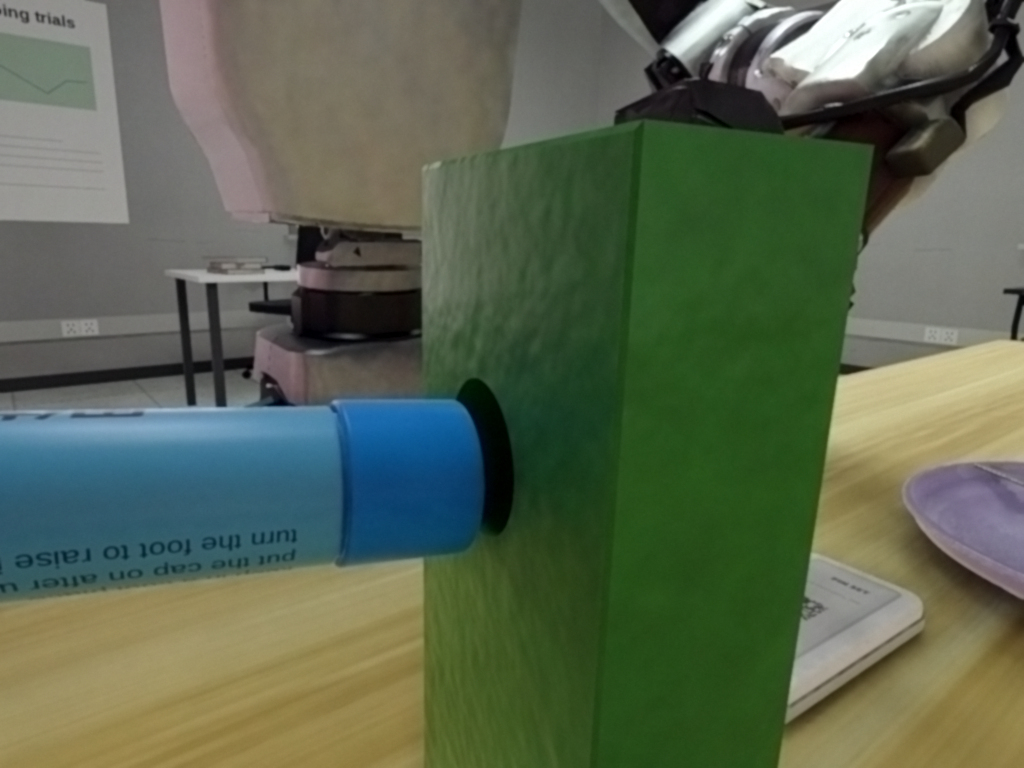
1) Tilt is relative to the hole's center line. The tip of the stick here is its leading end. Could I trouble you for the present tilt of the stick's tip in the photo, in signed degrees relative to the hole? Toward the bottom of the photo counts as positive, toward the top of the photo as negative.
+4°
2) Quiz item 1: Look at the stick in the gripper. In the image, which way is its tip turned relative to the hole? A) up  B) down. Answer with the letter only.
B
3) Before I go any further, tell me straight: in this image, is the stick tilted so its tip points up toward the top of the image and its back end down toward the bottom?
No
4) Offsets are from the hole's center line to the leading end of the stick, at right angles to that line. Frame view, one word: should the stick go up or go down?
up
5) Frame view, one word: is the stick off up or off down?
down
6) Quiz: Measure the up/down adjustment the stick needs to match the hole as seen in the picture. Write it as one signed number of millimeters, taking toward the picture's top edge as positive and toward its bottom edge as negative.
+3 mm
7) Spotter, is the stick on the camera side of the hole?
No
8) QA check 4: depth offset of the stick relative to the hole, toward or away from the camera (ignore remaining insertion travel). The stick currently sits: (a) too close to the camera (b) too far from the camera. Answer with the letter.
b
